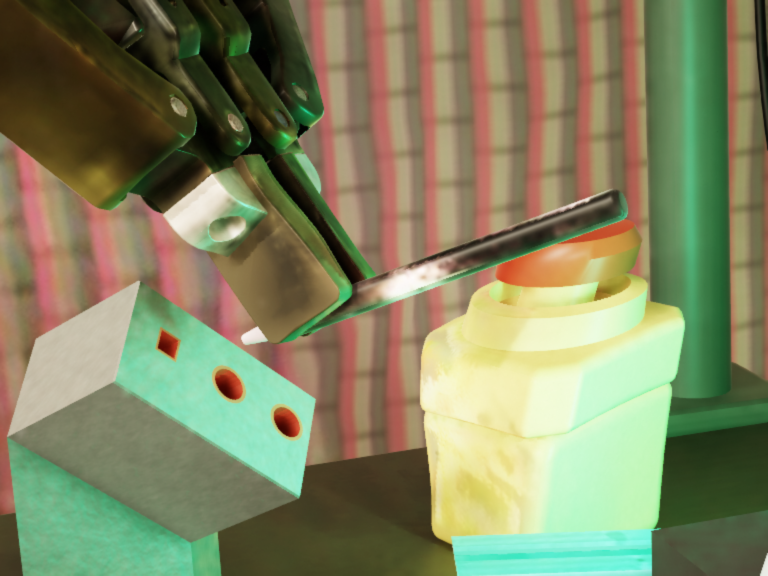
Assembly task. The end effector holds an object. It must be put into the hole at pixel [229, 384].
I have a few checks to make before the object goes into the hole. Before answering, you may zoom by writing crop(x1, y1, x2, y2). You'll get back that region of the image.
crop(140, 260, 300, 420)
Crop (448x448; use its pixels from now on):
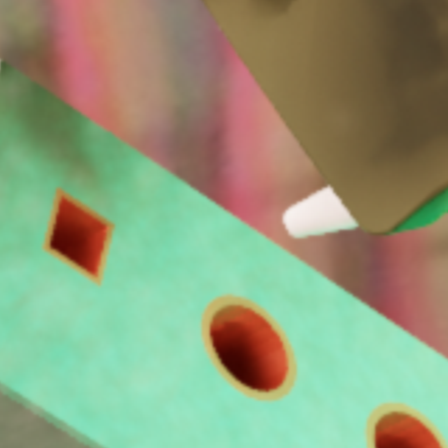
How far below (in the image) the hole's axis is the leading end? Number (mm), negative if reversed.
-7.7
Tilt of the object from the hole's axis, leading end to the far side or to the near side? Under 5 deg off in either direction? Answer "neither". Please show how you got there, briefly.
If it were straight, the object would be seen about 49° from end-on
It's seen about 61° from end-on
Its back end leans 61 - 49 = 12° to the far side, so its leading end points to the near side
=> near side
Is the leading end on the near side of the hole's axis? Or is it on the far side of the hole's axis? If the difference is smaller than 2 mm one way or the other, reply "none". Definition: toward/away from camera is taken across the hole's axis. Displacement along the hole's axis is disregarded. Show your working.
Leading end at x=291, y=224, hole at x=249, y=348
Gap along the axis ≈ 12.8 mm
Pushed straight in, it lands at x=187, y=276
Its miss has a component of 24.0 px to the near side
Scale that way ≈ 8.1 px/mm
Offset = 24.0 / 8.1 = 3.0 mm
=> near side
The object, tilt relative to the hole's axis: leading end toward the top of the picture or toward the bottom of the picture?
up
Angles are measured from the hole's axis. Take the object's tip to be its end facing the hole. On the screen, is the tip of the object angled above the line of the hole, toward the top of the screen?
Yes
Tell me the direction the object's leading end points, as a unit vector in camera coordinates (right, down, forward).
[-0.86, 0.31, 0.41]
